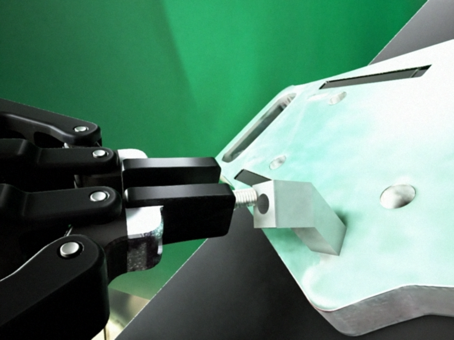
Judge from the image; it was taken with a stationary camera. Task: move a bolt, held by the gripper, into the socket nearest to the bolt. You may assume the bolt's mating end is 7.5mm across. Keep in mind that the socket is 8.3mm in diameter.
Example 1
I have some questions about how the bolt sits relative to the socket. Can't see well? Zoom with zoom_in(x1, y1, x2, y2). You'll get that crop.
zoom_in(210, 150, 310, 250)
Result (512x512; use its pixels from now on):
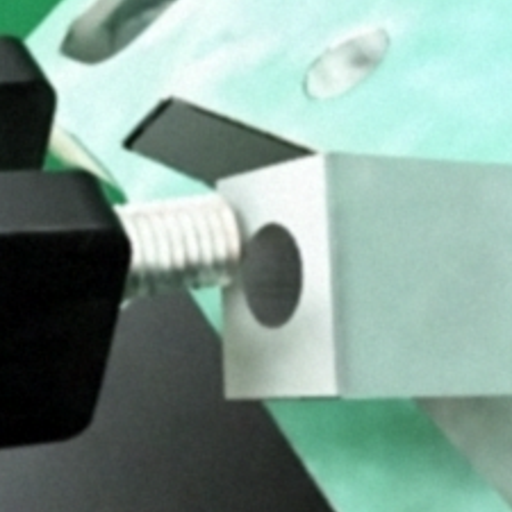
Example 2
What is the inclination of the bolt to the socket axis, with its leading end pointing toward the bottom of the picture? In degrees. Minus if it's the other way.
-8
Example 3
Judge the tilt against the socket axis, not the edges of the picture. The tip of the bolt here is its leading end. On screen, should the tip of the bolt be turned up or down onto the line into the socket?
down
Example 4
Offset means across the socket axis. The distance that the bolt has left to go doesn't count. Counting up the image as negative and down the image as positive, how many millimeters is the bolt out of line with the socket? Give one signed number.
-2.7 mm
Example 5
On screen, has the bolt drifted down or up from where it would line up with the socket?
Up
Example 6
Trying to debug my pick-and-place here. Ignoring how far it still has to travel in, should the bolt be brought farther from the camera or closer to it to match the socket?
Closer
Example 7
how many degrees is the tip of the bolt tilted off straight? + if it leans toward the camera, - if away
+5°
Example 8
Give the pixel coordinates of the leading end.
(216, 240)
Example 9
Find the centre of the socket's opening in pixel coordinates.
(272, 275)
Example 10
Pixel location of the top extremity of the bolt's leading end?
(212, 194)
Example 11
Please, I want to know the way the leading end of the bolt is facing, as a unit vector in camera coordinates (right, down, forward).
[0.92, -0.08, 0.39]
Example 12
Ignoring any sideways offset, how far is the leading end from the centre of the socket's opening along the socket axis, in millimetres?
0.8 mm
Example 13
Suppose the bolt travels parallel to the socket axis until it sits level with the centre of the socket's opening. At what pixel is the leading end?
(224, 240)
